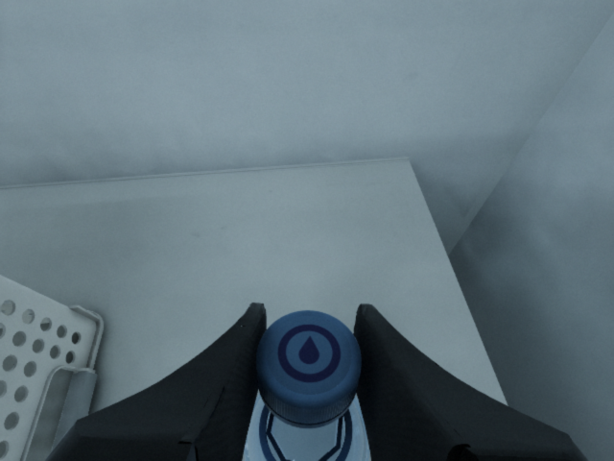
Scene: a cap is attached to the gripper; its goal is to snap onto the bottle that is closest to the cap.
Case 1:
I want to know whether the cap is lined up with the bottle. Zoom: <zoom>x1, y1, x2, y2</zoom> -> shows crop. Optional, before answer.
<zoom>160, 231, 390, 461</zoom>
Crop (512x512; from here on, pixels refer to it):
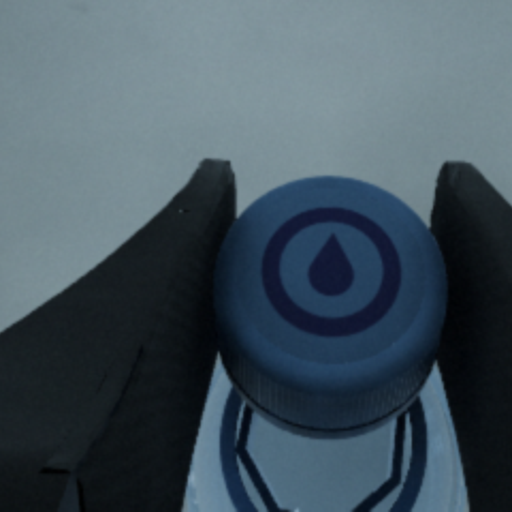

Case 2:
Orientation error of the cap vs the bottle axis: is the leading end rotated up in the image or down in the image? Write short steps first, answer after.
Leading end at [327, 318]
10 mm back along its center line: [330, 280]
If it were straight, that would be at [327, 301]
The difference has a component of 21.4 px up in the image
At about 8.02 px/mm, that's 21.4 / 8.02 = 2.7 mm
Its back end leans asin(2.7 / 10) = 16° that way, so its leading end points down in the image
=> Down

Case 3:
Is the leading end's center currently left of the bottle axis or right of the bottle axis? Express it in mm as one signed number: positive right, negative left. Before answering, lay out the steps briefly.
Leading end at [327, 318], bottle at [322, 426]
Gap along the axis ≈ 11.8 mm
Pushed straight on, it lands at [328, 334]
Its miss has a component of 5.8 px right
Scale that way ≈ 6.65 px/mm
Offset = 5.8 / 6.65 = 0.9 mm
=> 0.9

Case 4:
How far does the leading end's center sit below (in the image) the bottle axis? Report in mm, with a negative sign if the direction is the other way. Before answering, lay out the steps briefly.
Leading end at [327, 318], bottle at [322, 426]
Gap along the axis ≈ 11.8 mm
Pushed straight on, it lands at [328, 334]
Its miss has a component of 91.6 px up in the image
Scale that way ≈ 7.5 px/mm
Offset = 91.6 / 7.5 = 12.2 mm
=> -12.2
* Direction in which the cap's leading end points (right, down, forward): [-0.03, 0.78, 0.63]
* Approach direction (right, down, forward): [0.01, 0.58, 0.82]
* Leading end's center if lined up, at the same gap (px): [321, 417]
